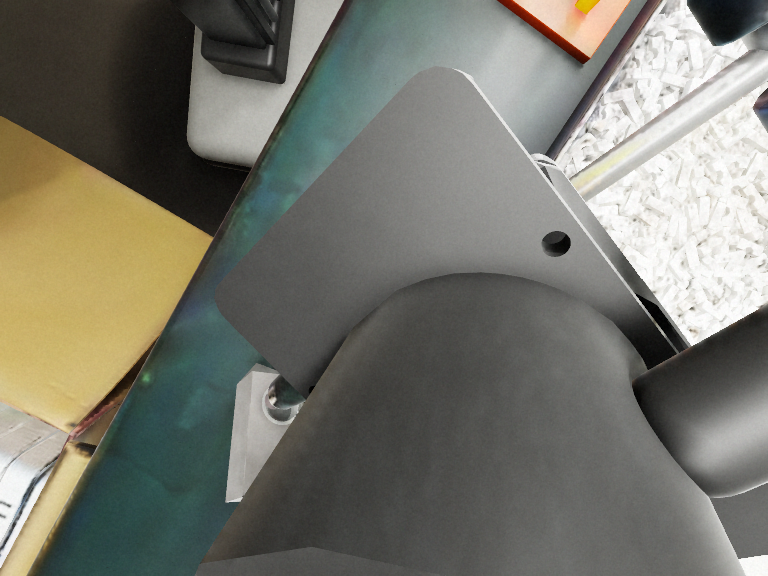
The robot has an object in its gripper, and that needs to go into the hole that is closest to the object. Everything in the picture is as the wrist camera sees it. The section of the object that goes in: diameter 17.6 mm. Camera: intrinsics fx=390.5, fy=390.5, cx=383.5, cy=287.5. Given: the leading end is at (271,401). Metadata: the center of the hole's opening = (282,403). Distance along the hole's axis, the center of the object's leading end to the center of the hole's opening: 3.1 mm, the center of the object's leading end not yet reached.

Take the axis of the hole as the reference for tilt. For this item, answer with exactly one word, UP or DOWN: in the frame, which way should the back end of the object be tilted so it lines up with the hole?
DOWN
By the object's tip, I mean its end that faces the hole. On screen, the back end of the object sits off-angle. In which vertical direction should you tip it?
Down
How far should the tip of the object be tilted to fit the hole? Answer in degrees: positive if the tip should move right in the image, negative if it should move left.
+10.0°
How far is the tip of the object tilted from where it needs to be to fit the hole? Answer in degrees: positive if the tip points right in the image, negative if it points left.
-10.0°
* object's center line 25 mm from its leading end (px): (297,383)
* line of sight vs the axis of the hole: 27.0 deg
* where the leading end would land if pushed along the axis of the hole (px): (269,402)
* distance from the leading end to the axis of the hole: 8.0 mm
